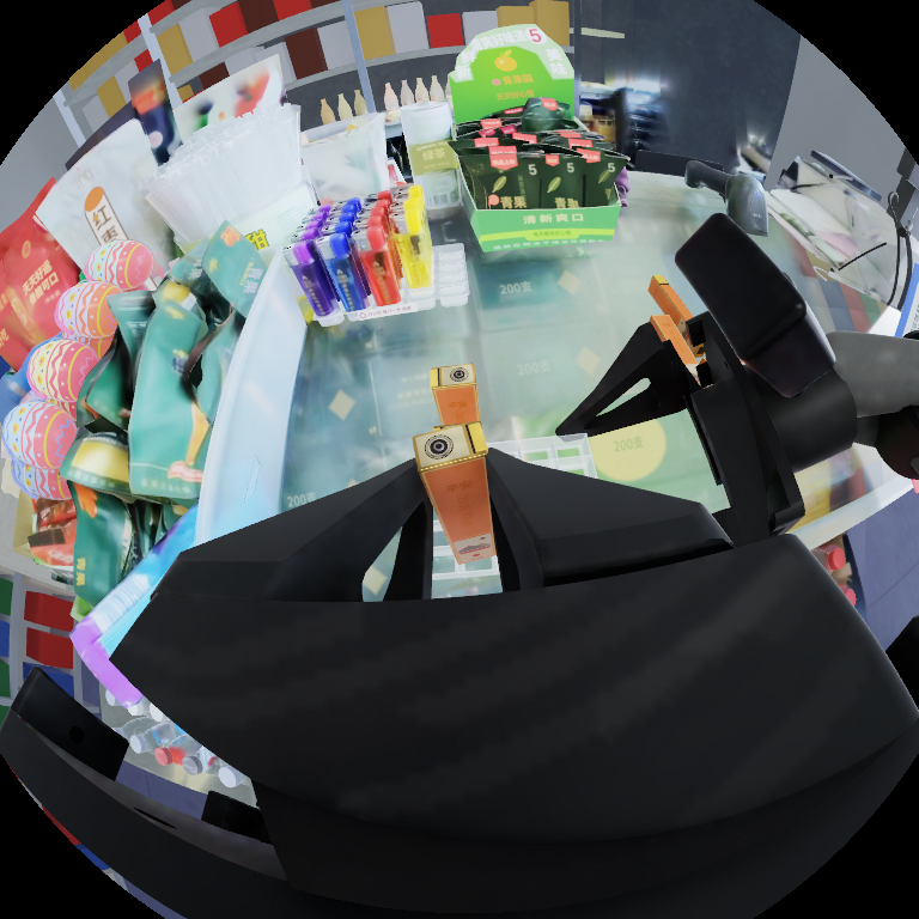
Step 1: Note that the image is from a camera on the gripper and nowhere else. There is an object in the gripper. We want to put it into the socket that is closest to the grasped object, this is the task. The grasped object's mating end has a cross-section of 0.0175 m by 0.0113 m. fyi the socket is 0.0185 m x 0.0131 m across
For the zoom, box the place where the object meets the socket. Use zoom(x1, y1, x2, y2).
zoom(420, 460, 550, 590)
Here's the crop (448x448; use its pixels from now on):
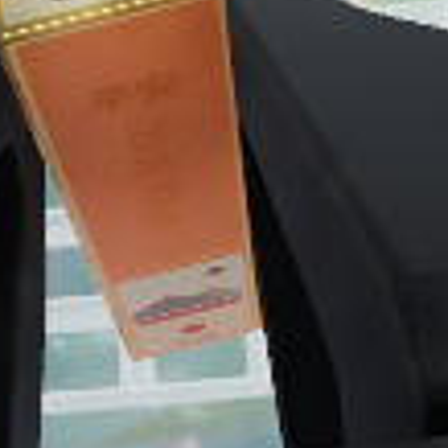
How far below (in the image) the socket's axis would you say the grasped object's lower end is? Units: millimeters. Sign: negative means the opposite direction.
0.5
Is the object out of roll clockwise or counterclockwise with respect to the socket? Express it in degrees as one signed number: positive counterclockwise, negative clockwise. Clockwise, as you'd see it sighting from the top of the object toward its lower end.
9
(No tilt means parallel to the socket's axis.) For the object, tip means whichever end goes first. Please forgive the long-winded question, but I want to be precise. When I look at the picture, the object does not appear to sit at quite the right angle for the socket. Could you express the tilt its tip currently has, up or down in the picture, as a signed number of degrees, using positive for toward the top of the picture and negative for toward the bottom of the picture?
-5°
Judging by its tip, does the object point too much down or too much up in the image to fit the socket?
down
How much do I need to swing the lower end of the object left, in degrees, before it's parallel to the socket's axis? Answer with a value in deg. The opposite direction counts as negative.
1
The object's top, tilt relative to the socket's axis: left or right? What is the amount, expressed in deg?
1° left
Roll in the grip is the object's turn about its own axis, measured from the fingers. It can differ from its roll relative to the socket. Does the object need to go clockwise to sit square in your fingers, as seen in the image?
Yes
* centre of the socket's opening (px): (194, 335)
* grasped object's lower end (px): (188, 307)
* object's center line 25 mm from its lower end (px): (169, 235)
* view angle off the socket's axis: 12°
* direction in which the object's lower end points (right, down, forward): [0.12, 0.53, 0.84]
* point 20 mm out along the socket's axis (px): (185, 303)
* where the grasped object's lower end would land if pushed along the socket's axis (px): (196, 339)
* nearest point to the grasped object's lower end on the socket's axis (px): (185, 303)
